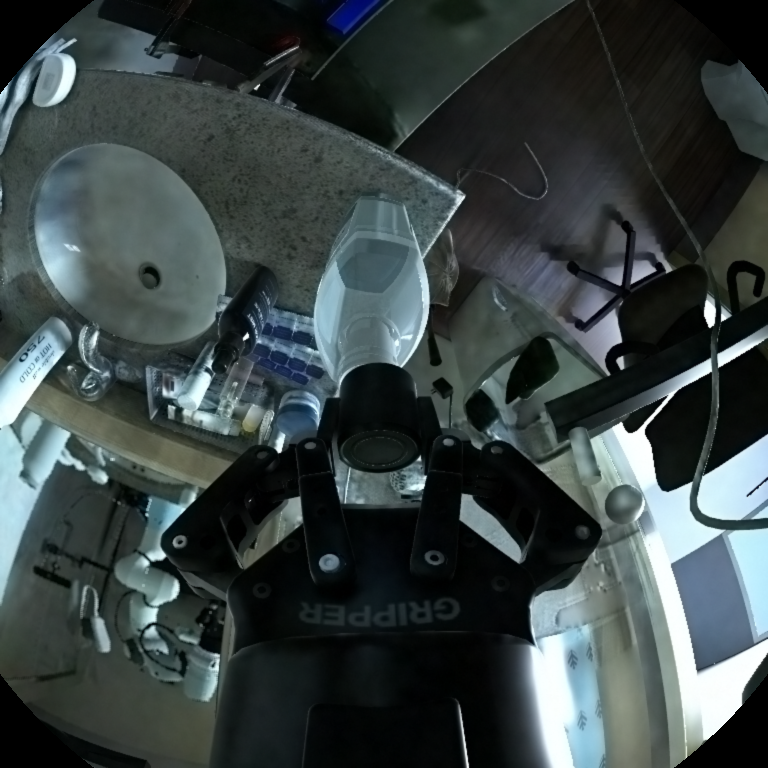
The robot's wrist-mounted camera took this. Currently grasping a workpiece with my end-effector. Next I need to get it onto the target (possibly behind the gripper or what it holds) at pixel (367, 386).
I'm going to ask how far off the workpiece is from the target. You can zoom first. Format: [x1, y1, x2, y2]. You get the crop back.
[300, 320, 450, 470]
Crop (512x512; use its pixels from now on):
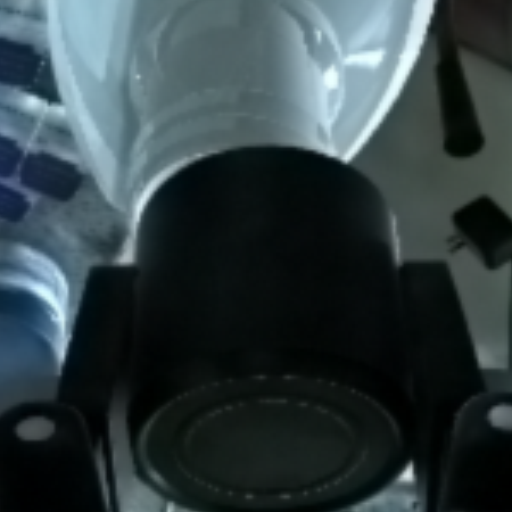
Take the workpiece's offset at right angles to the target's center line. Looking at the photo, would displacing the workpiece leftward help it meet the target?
Yes
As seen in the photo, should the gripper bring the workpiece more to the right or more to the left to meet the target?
It should bring it more to the left.
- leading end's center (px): (266, 239)
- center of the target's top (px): (231, 226)
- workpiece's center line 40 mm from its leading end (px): (269, 449)
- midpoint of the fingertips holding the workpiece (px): (267, 313)
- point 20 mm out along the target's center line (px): (230, 317)
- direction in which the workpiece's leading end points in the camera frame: [-0.02, -0.71, 0.71]
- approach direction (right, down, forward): [-0.02, -0.69, 0.73]
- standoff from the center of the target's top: 4.9 mm
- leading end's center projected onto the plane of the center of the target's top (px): (265, 218)
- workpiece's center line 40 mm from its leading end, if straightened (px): (269, 445)
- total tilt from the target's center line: 2 degrees
